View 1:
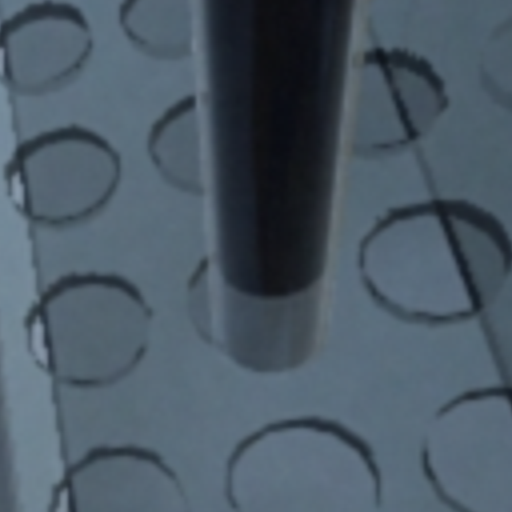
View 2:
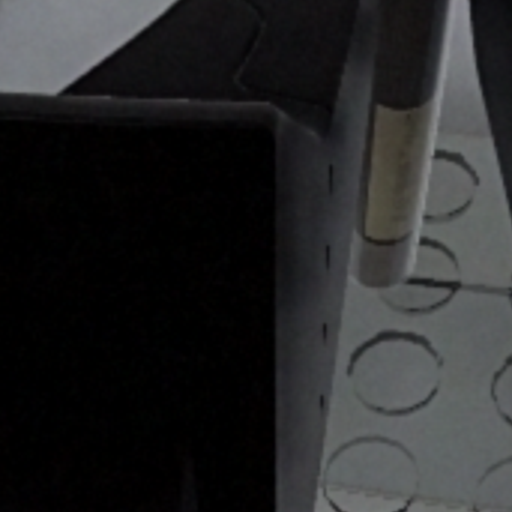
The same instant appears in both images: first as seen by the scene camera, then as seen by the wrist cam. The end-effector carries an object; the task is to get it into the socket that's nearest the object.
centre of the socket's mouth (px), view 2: (416, 272)
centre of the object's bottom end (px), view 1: (269, 333)
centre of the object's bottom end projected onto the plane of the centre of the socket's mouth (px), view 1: (268, 341)
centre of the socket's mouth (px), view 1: (253, 293)

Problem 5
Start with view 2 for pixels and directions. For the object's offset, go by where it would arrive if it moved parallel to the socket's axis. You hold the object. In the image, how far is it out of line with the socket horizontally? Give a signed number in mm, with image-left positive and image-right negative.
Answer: +5.0 mm

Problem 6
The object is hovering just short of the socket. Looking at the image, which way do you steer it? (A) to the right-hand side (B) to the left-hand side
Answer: A

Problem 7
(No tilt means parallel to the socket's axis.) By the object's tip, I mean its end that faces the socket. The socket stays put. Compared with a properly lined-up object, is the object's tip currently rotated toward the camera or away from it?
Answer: The tip is rotated 1.8° away from the camera.

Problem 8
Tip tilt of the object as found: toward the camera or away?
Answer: As found, the tip is tilted 1.8° away from the camera.
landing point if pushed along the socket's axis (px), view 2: (379, 269)
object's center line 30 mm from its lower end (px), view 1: (275, 83)
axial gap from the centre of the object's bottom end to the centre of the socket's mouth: 1.9 mm
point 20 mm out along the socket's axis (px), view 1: (259, 170)
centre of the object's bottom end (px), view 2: (378, 262)

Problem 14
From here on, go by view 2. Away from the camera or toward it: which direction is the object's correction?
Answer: Toward the camera.

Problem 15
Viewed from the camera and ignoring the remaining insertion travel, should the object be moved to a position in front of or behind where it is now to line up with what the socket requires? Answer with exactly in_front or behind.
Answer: in_front

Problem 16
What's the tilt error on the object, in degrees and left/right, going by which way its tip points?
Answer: 6.5° left

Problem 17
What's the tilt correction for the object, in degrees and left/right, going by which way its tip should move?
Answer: 6.5° right
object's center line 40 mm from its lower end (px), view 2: (399, 85)
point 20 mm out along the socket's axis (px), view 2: (411, 192)
